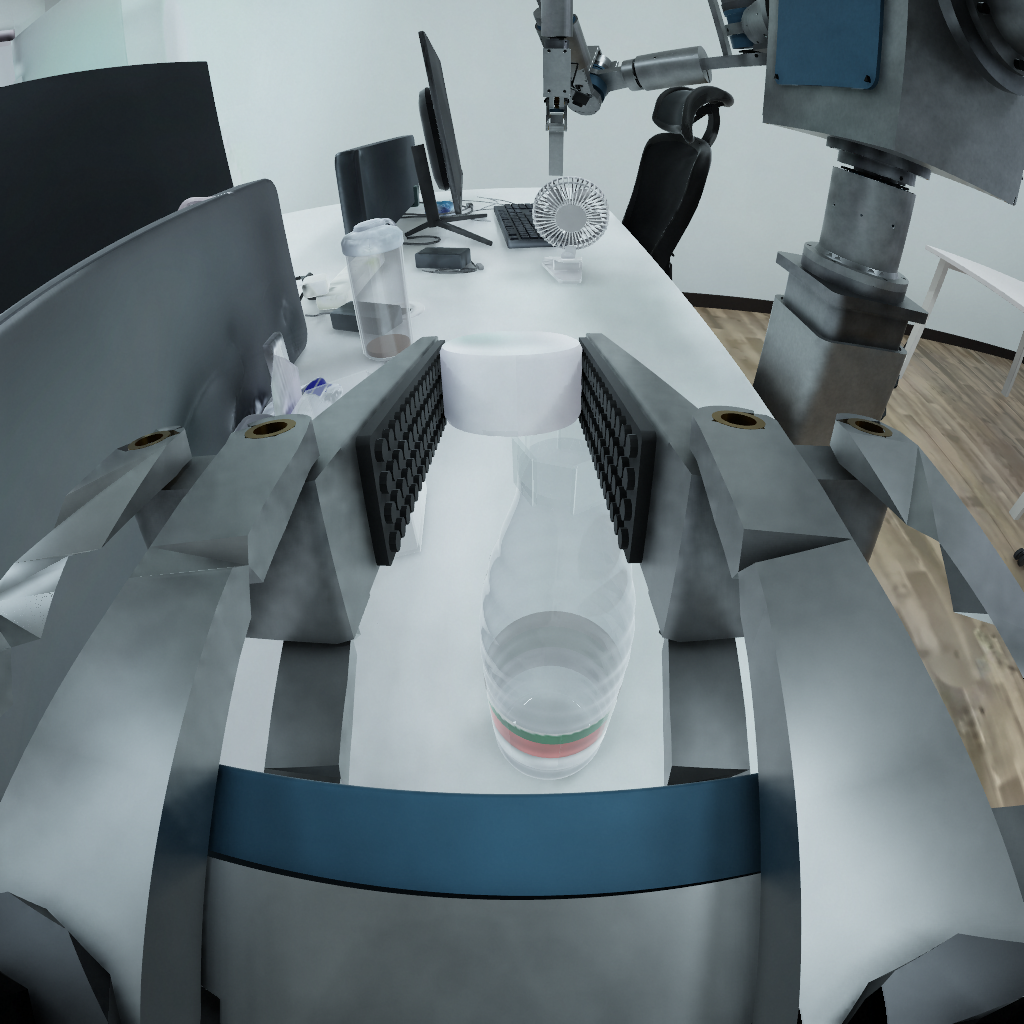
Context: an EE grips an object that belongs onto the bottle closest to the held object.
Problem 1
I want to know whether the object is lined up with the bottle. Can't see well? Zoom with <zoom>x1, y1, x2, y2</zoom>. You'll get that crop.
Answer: <zoom>320, 210, 720, 610</zoom>
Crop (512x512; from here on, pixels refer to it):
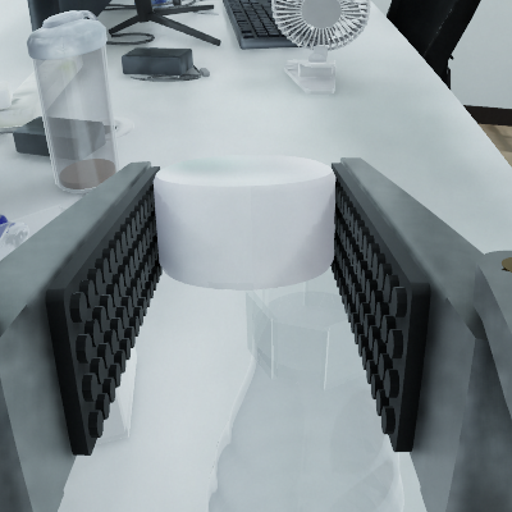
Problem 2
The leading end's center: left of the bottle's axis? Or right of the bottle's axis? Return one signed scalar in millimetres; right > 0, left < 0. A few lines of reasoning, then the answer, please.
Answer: Leading end at (246, 264), bottle at (315, 286)
Gap along the axis ≈ 5.8 mm
Pushed straight on, it lands at (247, 288)
Its miss has a component of 68.5 px left
Scale that way ≈ 5.08 px/mm
Offset = 68.5 / 5.08 = 13.5 mm
So: -13.5
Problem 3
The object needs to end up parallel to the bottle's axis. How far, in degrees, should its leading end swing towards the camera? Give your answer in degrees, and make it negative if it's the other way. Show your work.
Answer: If it were straight, the object would be seen about 56° from end-on
It's seen about 72° from end-on
Its top leans 72 - 56 = 16° away from the camera, so its leading end points towards the camera
So: -16
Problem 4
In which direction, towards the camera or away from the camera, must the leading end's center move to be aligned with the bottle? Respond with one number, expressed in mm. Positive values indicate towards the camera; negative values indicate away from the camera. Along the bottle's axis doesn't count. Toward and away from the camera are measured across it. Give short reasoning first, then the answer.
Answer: Leading end at (246, 264), bottle at (315, 286)
Gap along the axis ≈ 5.8 mm
Pushed straight on, it lands at (247, 288)
Its miss has a component of 3.1 px towards the camera
Scale that way ≈ 2.97 px/mm
Offset = 3.1 / 2.97 = 1.0 mm
So: -1.0
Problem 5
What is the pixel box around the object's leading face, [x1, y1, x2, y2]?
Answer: [161, 241, 332, 294]
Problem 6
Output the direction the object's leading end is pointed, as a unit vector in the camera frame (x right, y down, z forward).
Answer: [0.02, 0.88, 0.48]
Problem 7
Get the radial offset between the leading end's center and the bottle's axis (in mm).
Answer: 13.5 mm
